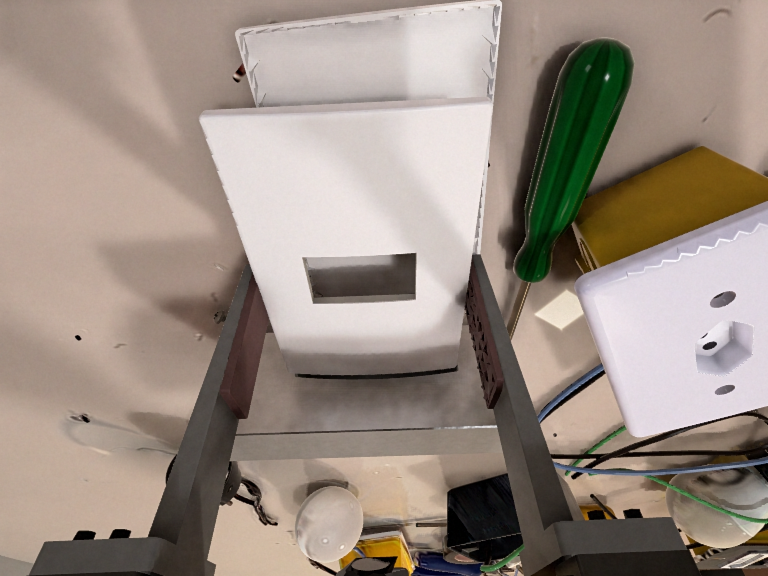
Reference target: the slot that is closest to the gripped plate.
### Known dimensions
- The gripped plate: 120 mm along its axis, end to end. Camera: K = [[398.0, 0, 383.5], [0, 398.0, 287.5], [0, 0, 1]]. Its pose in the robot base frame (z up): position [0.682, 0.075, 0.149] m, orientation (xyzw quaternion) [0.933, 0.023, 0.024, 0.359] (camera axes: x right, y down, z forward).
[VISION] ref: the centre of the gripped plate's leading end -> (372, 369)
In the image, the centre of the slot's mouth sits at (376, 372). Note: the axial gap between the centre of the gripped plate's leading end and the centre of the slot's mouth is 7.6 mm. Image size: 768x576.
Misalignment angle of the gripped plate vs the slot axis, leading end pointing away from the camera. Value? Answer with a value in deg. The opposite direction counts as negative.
1
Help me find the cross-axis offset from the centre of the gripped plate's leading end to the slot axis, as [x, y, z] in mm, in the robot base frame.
[1.6, 0.2, -3.8]
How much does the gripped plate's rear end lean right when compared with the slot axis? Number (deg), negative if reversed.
0
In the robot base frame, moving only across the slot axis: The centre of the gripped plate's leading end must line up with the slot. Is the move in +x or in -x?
+x
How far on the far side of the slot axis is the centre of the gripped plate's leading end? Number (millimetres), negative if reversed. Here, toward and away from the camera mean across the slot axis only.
-3.7
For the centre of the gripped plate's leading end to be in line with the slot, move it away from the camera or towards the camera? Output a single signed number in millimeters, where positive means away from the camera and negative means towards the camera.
3.7
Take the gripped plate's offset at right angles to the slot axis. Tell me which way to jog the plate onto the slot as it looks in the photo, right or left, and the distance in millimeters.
Right, 1.9 millimeters
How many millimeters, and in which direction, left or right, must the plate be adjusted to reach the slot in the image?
1.9 mm, right
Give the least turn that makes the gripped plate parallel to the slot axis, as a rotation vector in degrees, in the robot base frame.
[-1, 0, 0]
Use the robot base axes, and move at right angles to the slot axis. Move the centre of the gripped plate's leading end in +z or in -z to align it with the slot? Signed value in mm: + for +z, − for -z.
-3.8
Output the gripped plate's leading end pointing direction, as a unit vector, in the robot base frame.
[0.10, -0.99, -0.02]
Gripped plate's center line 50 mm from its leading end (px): (364, 294)
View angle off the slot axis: 36°
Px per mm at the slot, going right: 2.0
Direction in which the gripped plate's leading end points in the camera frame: [0.04, 0.73, 0.68]
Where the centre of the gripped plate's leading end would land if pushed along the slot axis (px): (373, 379)
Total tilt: 1°
